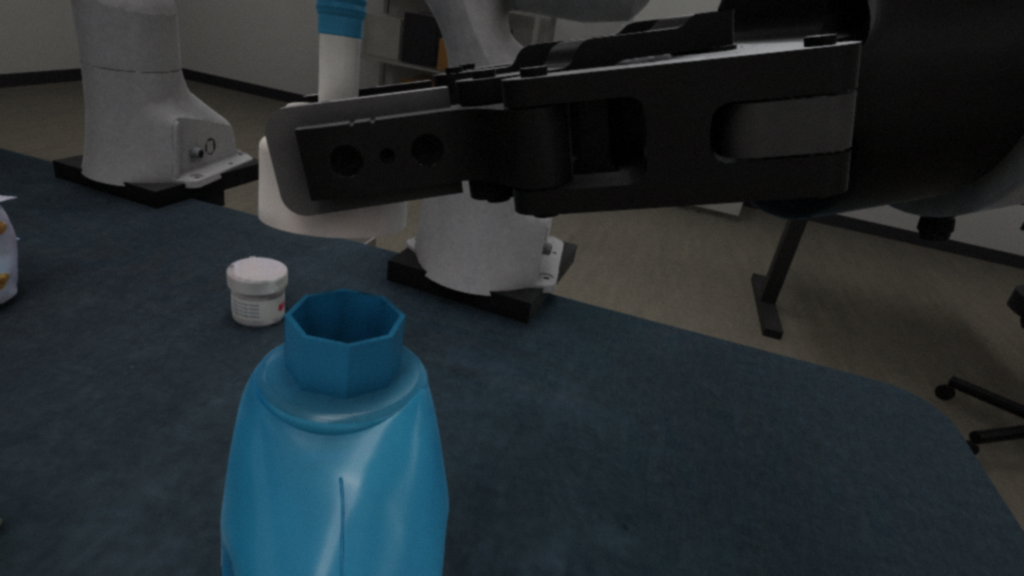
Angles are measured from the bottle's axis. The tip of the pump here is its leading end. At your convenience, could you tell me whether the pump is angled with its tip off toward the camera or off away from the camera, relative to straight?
Toward
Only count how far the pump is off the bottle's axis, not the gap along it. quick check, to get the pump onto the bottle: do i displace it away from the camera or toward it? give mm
toward the camera, 8 mm
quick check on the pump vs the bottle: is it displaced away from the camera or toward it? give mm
away from the camera, 8 mm
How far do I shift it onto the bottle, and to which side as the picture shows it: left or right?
4 mm to the right
